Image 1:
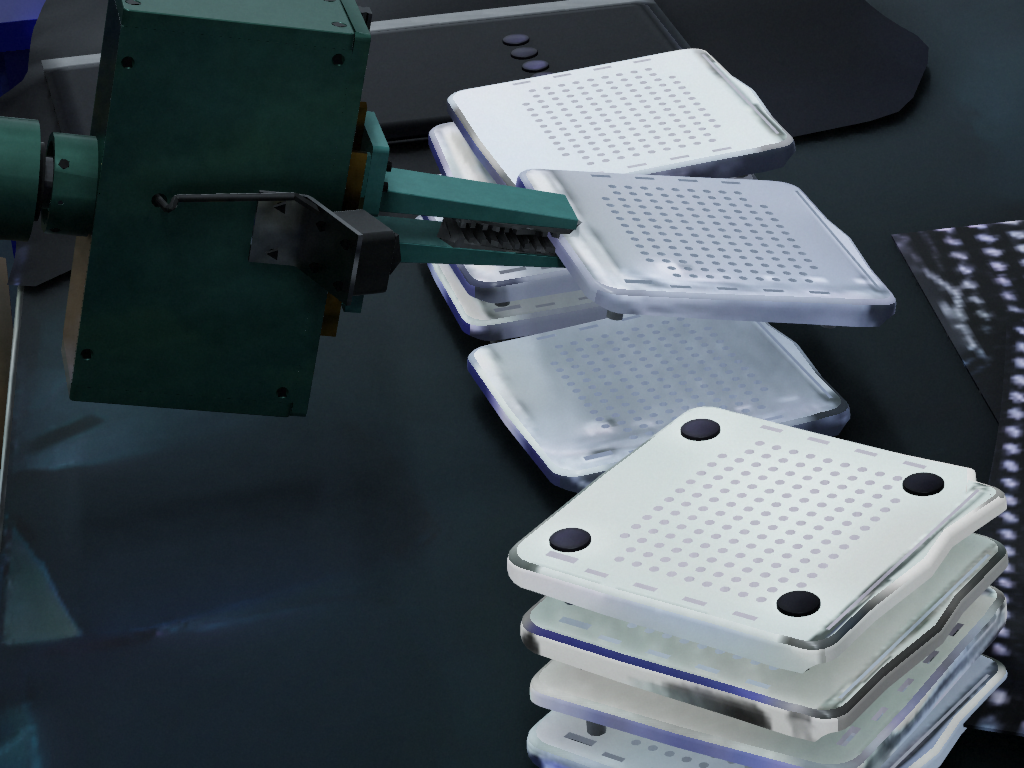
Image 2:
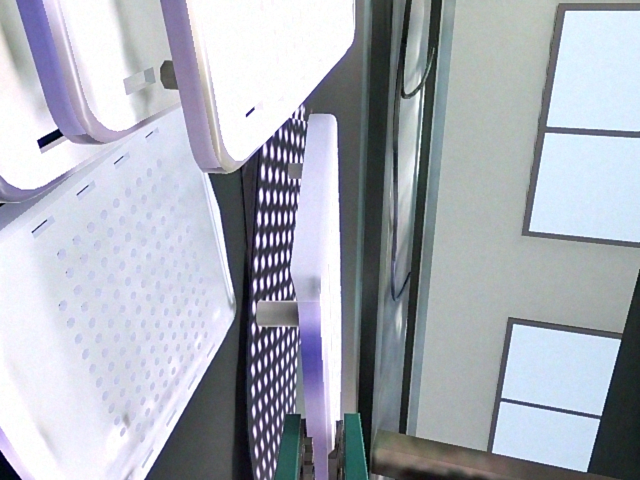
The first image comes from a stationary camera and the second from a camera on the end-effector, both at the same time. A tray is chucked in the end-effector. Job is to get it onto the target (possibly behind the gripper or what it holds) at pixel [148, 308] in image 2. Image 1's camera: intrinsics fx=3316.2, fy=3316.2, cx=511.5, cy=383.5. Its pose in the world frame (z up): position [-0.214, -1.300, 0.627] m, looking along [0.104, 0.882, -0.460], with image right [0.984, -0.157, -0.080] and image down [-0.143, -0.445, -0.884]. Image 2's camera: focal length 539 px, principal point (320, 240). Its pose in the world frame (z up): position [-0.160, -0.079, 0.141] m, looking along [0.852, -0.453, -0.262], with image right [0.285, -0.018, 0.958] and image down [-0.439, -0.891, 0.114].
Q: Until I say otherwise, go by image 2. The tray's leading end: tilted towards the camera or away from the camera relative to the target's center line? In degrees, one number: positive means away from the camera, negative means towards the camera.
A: -10

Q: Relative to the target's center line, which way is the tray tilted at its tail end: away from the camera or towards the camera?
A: Away

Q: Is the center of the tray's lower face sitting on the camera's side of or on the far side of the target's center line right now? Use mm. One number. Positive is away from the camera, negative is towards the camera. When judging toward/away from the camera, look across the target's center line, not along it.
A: 16.6

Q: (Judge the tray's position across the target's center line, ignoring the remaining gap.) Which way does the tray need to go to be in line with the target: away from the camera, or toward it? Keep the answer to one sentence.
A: It needs to go toward the camera.

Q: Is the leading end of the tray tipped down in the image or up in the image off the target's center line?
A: Down
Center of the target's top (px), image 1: (654, 377)
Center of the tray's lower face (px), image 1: (689, 276)
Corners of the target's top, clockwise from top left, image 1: (458, 349), (740, 285), (860, 406), (558, 479)
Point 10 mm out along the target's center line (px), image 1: (652, 354)
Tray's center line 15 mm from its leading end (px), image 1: (696, 239)
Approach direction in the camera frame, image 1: [0.08, 0.88, 0.46]
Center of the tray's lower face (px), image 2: (285, 324)
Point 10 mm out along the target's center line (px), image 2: (174, 312)
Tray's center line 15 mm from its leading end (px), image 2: (328, 324)
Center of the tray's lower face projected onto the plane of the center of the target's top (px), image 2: (173, 305)
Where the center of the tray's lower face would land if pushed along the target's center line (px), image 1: (695, 381)

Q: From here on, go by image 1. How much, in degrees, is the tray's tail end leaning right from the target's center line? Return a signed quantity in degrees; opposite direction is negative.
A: 13

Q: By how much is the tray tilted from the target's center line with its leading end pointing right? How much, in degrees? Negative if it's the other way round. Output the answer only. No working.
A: -13
